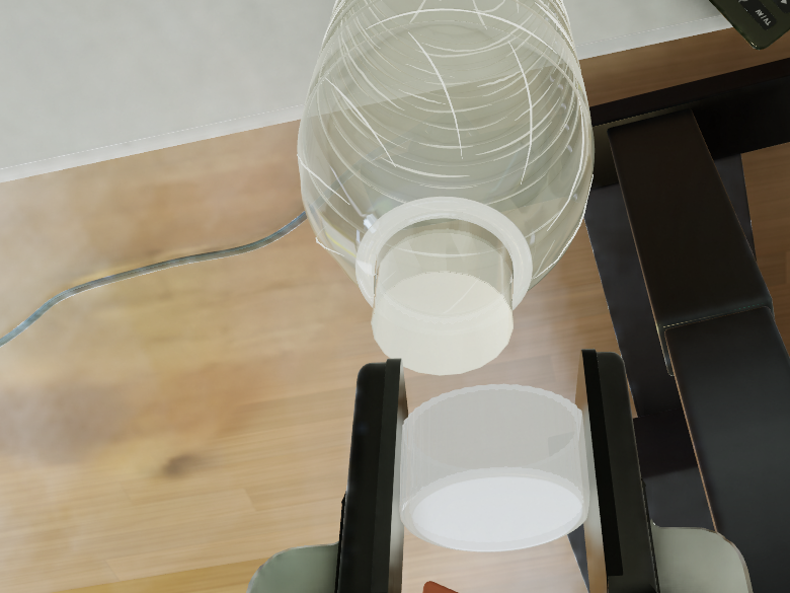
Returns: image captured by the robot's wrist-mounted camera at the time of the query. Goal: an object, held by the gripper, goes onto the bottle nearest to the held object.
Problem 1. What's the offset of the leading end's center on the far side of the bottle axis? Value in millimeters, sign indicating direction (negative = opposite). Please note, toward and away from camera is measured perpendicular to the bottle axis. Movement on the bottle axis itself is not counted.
5
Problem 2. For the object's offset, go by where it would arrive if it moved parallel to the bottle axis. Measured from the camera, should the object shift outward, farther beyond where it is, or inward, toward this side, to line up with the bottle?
Inward
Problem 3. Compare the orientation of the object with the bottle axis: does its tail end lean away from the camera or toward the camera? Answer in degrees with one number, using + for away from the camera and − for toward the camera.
12
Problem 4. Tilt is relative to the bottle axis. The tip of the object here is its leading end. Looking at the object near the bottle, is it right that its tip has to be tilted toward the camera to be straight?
No
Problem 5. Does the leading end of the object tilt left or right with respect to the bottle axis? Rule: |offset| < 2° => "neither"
neither
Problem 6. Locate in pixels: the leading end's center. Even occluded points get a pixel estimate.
(494, 432)
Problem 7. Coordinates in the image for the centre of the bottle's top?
(442, 325)
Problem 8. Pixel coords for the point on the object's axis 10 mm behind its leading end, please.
(496, 493)
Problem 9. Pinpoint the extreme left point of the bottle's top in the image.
(370, 326)
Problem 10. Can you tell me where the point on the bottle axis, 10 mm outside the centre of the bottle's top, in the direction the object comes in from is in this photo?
(441, 368)
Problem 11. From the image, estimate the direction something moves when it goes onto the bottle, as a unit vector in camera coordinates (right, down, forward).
[-0.07, -0.57, 0.82]
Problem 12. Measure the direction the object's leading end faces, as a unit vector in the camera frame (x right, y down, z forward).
[-0.07, -0.73, 0.68]
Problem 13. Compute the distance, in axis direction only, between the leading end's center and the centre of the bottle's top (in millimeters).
19 mm
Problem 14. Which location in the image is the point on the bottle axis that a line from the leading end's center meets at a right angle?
(440, 411)
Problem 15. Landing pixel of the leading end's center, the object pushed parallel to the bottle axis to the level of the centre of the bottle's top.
(491, 345)
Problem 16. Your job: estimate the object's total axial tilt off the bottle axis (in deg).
12°
